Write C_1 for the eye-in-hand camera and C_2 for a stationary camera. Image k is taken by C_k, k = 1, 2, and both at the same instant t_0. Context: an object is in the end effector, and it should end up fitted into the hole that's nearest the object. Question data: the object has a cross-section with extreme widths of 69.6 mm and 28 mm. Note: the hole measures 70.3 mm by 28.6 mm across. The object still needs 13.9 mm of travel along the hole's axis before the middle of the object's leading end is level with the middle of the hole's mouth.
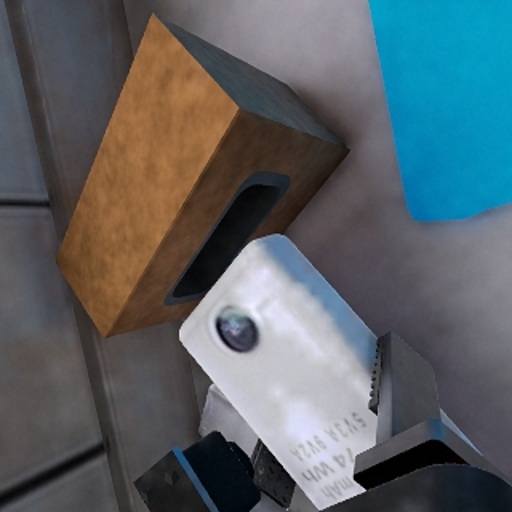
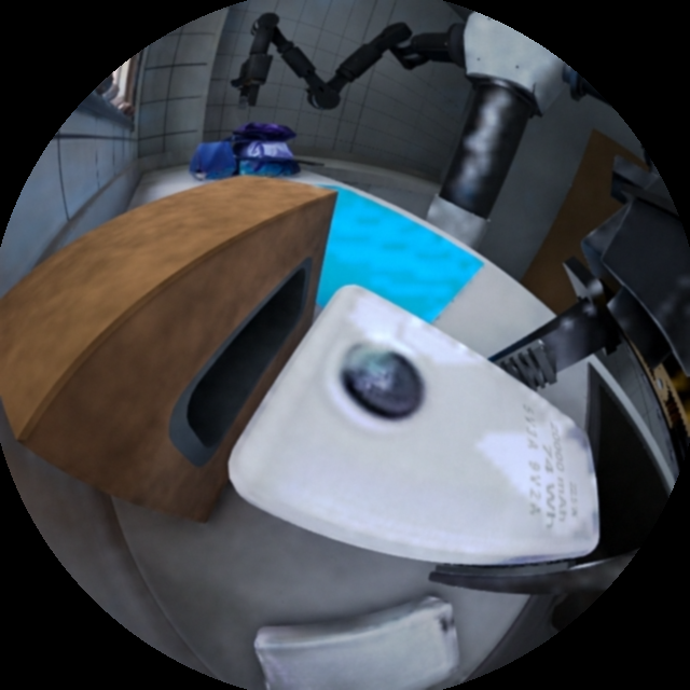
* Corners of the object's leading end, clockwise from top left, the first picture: [248, 238], [275, 230], [203, 316], [175, 330]
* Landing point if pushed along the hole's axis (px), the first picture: [205, 260]
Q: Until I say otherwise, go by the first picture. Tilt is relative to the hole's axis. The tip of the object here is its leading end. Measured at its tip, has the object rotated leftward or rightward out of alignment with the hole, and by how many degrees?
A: Leftward, 3°
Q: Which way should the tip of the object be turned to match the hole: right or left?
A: Right
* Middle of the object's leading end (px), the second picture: [288, 368]
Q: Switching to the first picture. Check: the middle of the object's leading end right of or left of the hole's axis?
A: Left
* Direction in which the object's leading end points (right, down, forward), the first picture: [-0.65, -0.76, 0.11]
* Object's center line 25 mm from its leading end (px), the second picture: [371, 410]
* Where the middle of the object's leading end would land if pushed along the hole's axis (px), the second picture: [244, 349]
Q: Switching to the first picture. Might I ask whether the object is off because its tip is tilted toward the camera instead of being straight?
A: Yes
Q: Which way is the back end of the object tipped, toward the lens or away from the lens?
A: Away from the lens
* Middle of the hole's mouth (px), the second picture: [260, 345]
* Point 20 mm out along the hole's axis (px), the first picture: [249, 278]
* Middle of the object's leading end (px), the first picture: [222, 283]
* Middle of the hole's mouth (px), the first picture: [223, 246]
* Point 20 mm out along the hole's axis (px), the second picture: [317, 367]
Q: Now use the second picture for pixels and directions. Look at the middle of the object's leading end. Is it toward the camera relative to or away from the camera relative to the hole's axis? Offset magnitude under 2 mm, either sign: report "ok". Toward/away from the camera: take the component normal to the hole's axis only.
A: Toward
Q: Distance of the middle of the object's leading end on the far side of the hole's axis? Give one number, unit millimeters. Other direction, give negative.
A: -10.2
